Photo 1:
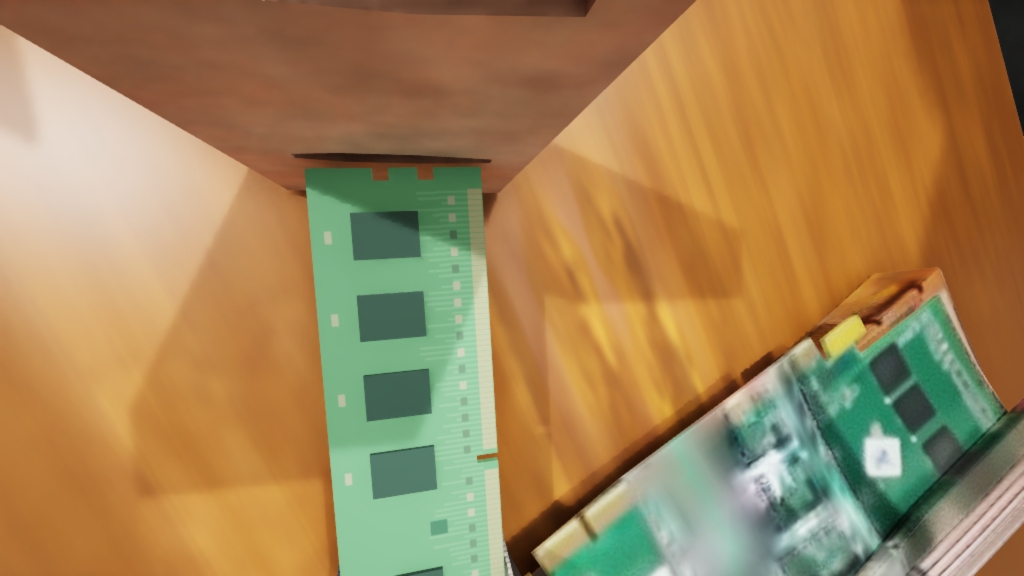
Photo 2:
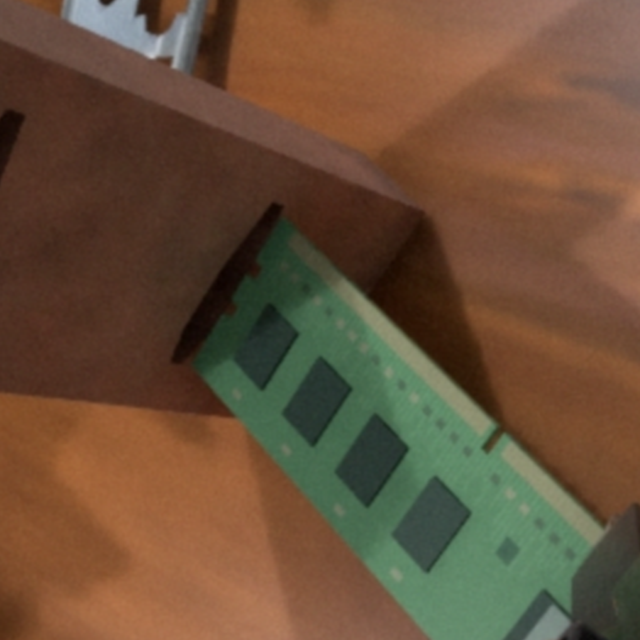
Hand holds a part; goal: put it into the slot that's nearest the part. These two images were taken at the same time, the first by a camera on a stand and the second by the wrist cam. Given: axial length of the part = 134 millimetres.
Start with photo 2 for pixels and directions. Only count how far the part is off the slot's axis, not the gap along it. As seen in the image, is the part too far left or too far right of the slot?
Too far right

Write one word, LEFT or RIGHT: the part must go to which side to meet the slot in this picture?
LEFT

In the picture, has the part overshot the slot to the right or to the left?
It has overshot to the right.

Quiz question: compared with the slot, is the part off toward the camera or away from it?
Away from it

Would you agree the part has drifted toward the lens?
No

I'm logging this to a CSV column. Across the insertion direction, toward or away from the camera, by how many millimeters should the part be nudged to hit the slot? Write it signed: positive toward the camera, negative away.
1.9
